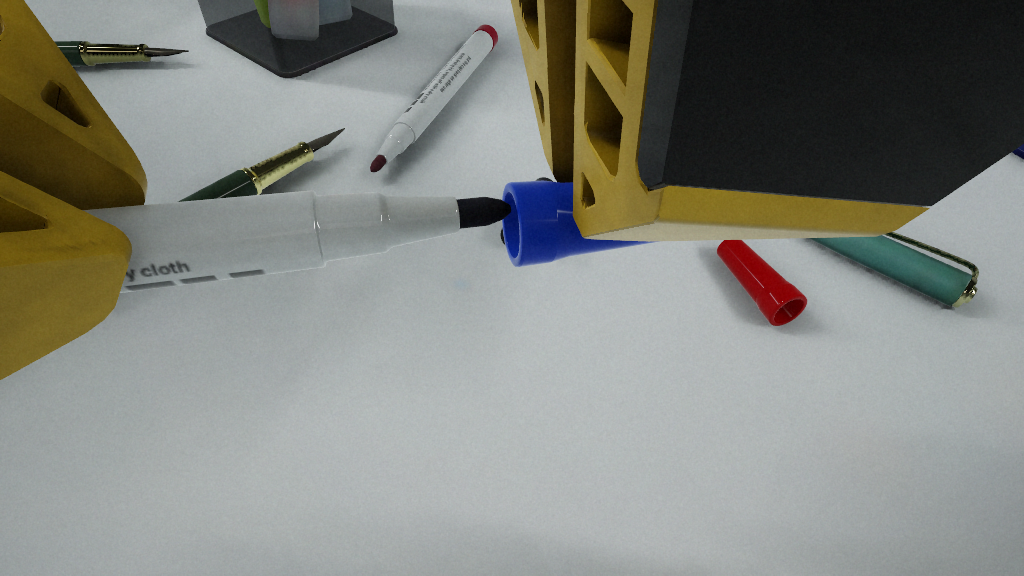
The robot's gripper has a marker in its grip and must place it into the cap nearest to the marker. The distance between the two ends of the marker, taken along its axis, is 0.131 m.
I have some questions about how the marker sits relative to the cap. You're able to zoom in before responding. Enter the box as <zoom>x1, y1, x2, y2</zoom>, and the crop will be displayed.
<zoom>320, 90, 550, 320</zoom>
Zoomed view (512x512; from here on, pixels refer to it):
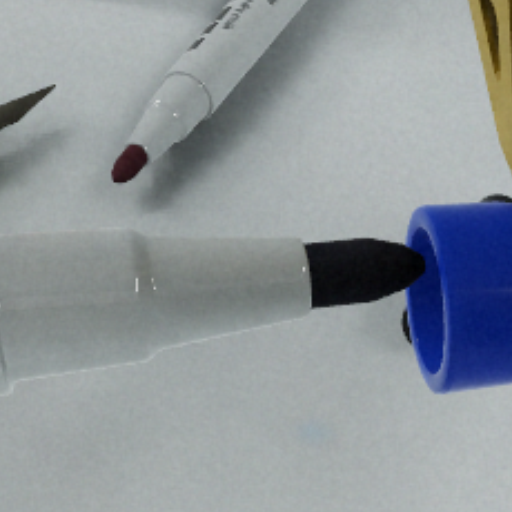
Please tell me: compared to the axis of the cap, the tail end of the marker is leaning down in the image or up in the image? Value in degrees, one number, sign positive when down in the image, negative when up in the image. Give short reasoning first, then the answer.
Leading end at (424, 263)
20 mm back along its center line: (138, 294)
If it were straight, that would be at (137, 290)
The difference has a component of 3.9 px down in the image
At about 14.88 px/mm, that's 3.9 / 14.88 = 0.3 mm
Its tail end leans asin(0.3 / 20) = 1° that way, so its leading end points up in the image
Answer: 1
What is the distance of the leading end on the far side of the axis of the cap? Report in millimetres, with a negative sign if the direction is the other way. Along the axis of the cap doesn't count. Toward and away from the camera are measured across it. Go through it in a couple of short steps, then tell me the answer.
Leading end at (424, 263), cap at (424, 301)
Gap along the axis ≈ 0.5 mm
Pushed straight in, it lands at (431, 263)
Its miss has a component of 10.0 px toward the camera
Scale that way ≈ 3.15 px/mm
Offset = 10.0 / 3.15 = 3.2 mm
Answer: -3.2
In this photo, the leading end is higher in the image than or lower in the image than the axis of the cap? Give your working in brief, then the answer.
Leading end at (424, 263), cap at (424, 301)
Gap along the axis ≈ 0.5 mm
Pushed straight in, it lands at (431, 263)
Its miss has a component of 37.1 px up in the image
Scale that way ≈ 13.93 px/mm
Offset = 37.1 / 13.93 = 2.7 mm
Answer: higher
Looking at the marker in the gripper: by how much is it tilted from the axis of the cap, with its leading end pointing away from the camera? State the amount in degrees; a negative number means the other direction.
-1
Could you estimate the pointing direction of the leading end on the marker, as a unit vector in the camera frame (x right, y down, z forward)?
[0.97, -0.13, 0.20]
